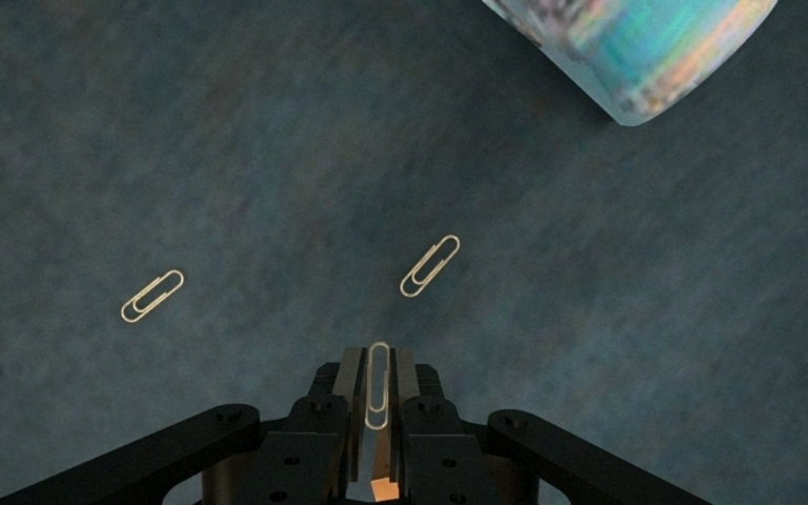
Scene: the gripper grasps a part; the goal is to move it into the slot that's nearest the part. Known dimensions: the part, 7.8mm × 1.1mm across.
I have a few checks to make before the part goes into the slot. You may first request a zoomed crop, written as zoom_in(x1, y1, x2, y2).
zoom_in(260, 265, 500, 505)
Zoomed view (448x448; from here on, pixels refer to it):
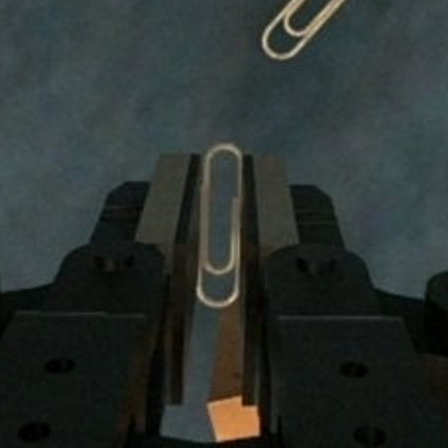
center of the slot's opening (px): (253, 372)
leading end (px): (217, 307)
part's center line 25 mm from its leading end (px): (221, 165)
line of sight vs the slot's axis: 59°
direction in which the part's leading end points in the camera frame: [-0.04, 0.98, 0.17]
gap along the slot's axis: 16 mm
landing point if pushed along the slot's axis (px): (240, 392)
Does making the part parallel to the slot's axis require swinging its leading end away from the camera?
no
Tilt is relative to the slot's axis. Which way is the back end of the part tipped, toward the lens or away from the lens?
Toward the lens
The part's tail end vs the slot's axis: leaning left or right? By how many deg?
right, 16°
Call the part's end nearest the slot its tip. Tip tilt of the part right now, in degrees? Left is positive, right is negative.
+16°
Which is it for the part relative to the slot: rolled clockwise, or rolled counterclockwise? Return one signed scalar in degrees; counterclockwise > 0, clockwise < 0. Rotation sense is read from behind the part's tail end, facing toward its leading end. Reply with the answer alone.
3
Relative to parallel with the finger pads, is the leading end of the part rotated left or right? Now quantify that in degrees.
0°
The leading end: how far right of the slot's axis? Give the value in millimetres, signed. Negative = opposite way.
-3
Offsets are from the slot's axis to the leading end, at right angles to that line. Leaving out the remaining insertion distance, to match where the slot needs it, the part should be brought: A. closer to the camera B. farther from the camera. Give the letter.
B
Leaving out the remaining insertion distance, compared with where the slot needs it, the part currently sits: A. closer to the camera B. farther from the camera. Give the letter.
A
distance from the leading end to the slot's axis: 5 mm
